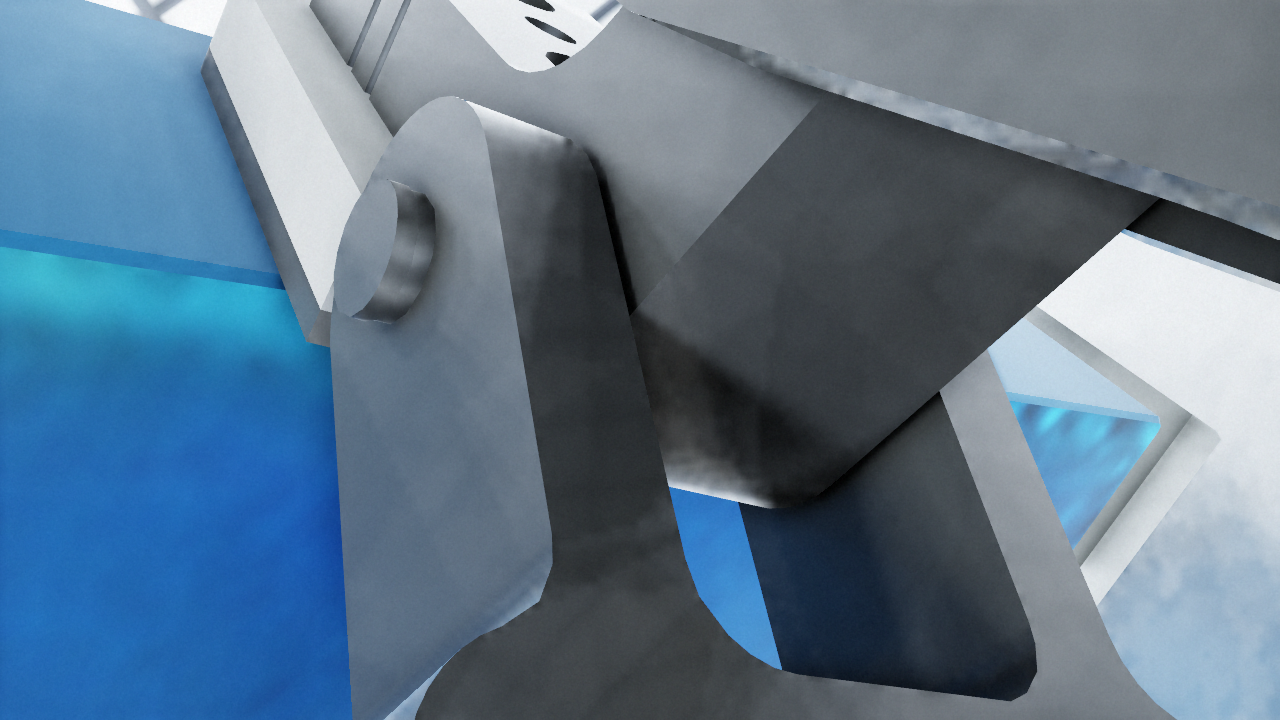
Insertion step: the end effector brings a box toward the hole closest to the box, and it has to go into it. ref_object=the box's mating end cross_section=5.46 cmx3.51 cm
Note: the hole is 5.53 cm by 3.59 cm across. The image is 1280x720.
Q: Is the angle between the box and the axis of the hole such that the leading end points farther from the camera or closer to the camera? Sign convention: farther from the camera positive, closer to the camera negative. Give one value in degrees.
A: 19.0
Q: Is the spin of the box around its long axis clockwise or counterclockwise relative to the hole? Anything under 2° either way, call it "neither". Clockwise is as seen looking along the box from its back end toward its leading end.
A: Clockwise
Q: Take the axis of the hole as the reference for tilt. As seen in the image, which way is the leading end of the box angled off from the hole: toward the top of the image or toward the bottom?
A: top
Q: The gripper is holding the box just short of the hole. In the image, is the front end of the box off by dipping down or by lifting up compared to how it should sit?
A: up
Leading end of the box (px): (900, 529)
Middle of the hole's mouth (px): (970, 560)
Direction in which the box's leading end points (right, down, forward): [0.69, 0.09, 0.72]
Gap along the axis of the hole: 11.0 mm
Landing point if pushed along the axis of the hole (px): (969, 559)
